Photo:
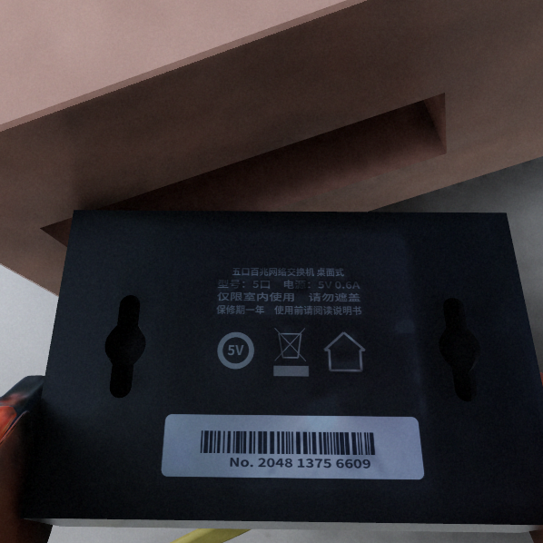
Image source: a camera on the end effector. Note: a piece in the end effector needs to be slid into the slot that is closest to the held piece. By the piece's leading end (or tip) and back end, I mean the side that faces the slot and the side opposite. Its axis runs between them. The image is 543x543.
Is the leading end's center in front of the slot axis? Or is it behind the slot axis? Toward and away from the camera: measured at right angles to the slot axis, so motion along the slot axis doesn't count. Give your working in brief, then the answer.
Leading end at (287, 237), slot at (250, 189)
Gap along the axis ≈ 10.7 mm
Pushed straight in, it lands at (275, 192)
Its miss has a component of 9.0 px away from the viewer
Scale that way ≈ 2.28 px/mm
Offset = 9.0 / 2.28 = 3.9 mm
Answer: Behind

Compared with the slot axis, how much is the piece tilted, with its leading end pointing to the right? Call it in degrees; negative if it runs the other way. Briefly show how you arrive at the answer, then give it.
Leading end at (287, 237)
50 mm back along its center line: (291, 512)
If it were straight, that would be at (357, 504)
The difference has a component of 66.5 px to the left
At about 6.04 px/mm, that's 66.5 / 6.04 = 11.0 mm
Its back end leans asin(11.0 / 50) = 13° that way, so its leading end points to the right
Answer: 13

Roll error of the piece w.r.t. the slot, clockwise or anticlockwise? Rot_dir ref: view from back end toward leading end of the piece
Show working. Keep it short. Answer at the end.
Across its leading end, its midline runs from (87, 235) to (488, 238)
Matched to the slot, that would run from (104, 256) to (497, 214)
So it's rolled about 15° clockwise
Answer: Clockwise

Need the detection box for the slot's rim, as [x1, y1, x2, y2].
[39, 92, 446, 266]

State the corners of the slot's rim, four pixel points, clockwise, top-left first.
(39, 228), (444, 92), (446, 153), (95, 266)

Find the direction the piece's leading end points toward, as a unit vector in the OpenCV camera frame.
[0.01, -0.86, 0.52]

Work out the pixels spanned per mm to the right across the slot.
4.8

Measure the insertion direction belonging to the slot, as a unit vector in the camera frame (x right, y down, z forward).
[-0.21, -0.84, 0.51]

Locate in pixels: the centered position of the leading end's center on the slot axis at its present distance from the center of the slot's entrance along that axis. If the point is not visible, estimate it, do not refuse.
(261, 235)
